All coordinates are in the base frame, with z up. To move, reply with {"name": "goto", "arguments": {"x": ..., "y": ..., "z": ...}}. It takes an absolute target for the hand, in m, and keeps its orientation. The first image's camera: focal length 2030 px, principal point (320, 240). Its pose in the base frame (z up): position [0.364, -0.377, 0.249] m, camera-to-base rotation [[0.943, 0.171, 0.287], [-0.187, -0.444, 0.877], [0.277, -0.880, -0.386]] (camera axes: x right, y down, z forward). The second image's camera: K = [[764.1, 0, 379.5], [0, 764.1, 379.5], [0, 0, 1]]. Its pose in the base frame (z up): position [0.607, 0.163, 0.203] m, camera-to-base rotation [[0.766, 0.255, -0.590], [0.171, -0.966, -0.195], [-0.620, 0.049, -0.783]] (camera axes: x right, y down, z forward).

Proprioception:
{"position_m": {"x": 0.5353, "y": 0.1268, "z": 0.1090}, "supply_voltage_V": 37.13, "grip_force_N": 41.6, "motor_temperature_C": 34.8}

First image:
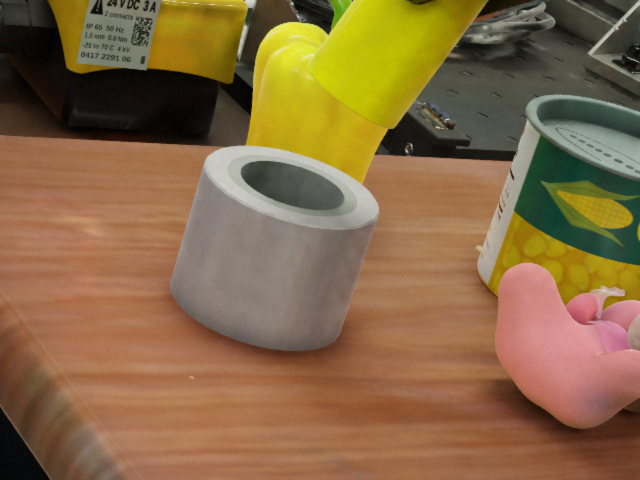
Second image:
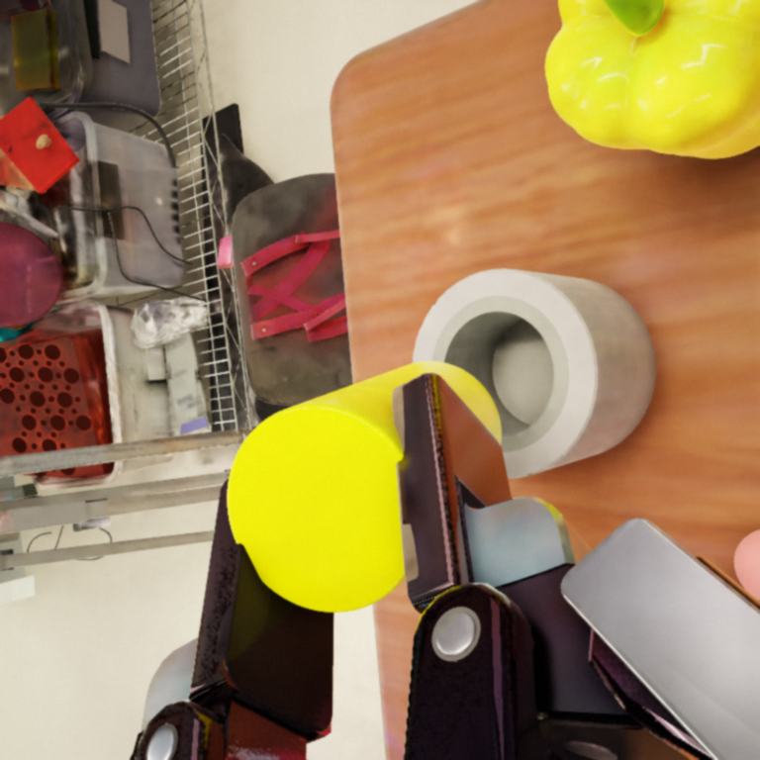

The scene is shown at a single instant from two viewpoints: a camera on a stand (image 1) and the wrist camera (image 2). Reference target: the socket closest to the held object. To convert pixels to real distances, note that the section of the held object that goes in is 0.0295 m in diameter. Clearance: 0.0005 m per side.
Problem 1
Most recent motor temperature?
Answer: 34.8 C

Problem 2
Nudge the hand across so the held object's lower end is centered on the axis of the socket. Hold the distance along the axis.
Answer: {"name": "goto", "arguments": {"x": 0.5297, "y": 0.1361, "z": 0.1090}}
